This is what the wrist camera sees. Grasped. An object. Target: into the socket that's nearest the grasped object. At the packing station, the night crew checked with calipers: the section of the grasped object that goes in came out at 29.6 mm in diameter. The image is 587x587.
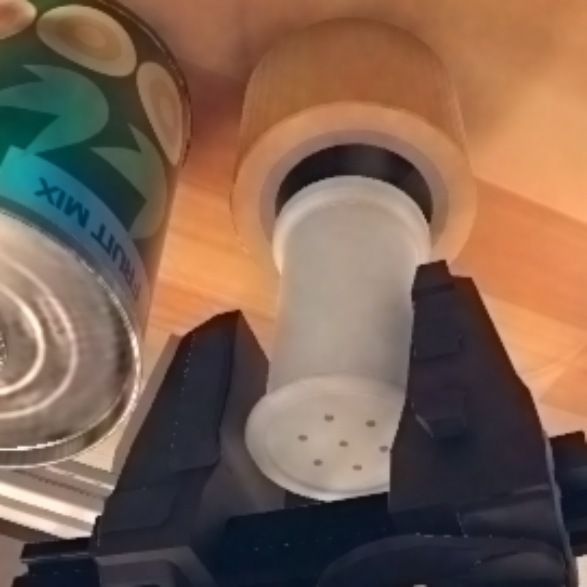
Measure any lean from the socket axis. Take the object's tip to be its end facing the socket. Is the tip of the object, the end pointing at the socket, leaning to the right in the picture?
Yes
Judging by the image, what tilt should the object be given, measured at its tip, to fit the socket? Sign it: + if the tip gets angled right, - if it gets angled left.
-2°
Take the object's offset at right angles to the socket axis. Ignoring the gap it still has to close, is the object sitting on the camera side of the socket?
No
